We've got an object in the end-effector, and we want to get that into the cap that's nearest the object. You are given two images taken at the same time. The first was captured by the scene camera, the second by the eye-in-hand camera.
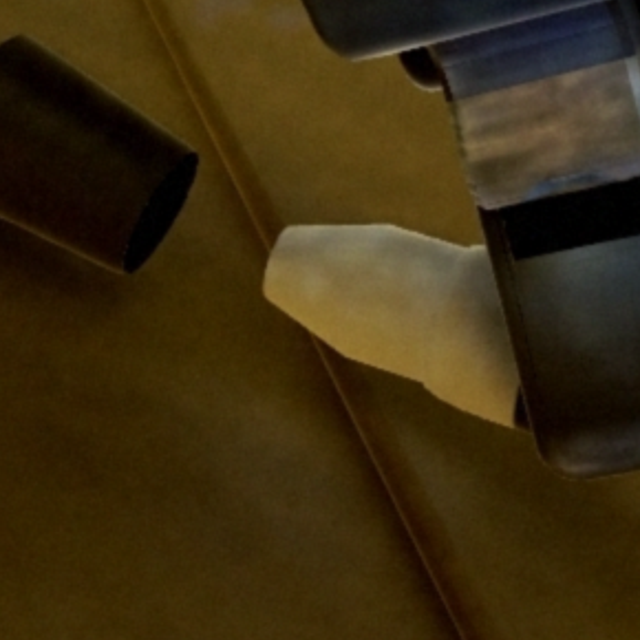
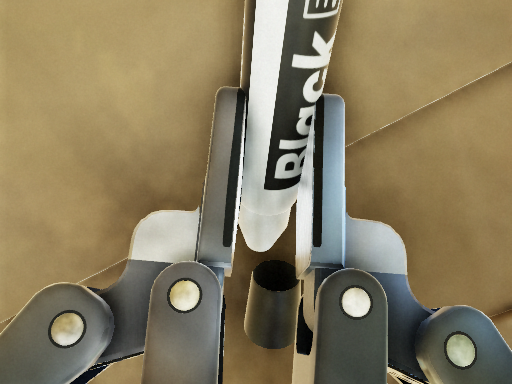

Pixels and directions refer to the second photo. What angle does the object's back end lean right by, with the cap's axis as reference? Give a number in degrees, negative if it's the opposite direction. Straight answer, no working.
4
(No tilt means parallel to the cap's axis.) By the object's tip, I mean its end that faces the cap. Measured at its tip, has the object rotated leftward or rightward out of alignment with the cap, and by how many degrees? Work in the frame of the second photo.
Leftward, 4°
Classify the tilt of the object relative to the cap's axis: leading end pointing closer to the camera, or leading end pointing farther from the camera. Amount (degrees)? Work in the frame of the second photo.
Farther, 13°
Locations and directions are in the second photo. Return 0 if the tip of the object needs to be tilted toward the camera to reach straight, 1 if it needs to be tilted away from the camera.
0
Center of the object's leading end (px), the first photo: x=279, y=262
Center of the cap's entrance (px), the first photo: x=158, y=212
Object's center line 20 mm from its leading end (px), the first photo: x=460, y=320
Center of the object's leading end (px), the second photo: x=259, y=241
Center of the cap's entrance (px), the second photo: x=276, y=275
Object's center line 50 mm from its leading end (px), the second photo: x=280, y=90
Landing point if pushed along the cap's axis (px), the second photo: x=257, y=274
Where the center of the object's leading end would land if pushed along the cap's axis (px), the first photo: x=177, y=204
